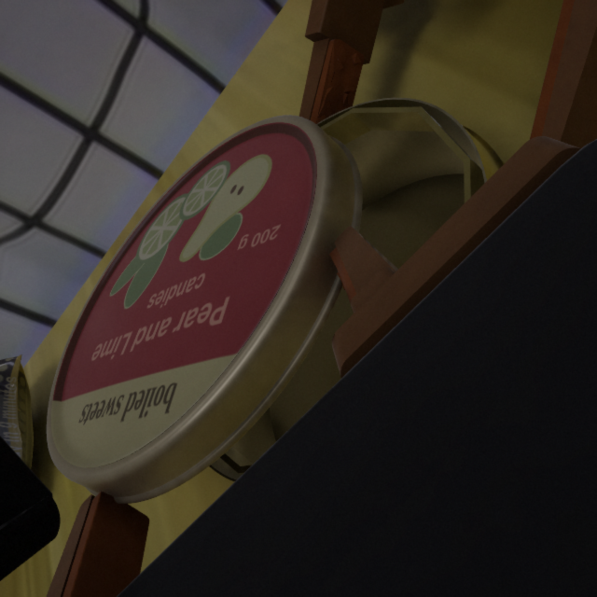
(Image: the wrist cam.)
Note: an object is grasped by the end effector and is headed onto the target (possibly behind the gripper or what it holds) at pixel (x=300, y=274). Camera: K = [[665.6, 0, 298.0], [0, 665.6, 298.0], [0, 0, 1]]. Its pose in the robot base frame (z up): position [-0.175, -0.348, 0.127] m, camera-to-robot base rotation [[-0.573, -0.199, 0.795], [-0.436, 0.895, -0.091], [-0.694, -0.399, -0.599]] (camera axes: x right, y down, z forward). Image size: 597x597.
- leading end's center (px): [203, 301]
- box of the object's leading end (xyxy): [76, 136, 364, 504]
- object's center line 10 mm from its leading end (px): [170, 279]
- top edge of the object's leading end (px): [318, 135]
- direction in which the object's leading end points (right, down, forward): [0.68, 0.51, 0.52]
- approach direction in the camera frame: [0.69, 0.40, 0.60]
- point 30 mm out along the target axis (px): [197, 212]
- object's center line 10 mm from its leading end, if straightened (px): [169, 284]
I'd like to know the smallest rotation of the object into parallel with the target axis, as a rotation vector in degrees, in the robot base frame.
[-7, -5, 0]
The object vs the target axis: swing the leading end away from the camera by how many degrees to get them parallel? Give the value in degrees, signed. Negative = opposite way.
5
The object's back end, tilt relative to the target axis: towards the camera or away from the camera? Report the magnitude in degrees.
5 degrees away
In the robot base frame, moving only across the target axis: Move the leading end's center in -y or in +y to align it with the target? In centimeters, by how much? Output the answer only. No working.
1.51 cm -y
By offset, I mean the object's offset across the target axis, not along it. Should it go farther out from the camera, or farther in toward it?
Farther in toward the camera, 16.2 mm.
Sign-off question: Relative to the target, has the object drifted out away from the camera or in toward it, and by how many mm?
Out away from the camera, 16.2 mm
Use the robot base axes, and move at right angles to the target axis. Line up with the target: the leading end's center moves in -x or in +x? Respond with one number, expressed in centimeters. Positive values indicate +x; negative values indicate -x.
-1.76
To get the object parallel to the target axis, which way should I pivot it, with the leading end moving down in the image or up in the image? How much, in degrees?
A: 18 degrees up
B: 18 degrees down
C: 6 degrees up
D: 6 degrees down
C
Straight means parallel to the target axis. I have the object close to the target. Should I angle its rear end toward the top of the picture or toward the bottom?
Bottom
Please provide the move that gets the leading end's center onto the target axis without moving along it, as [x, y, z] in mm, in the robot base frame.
[-17.6, -15.1, 0.0]
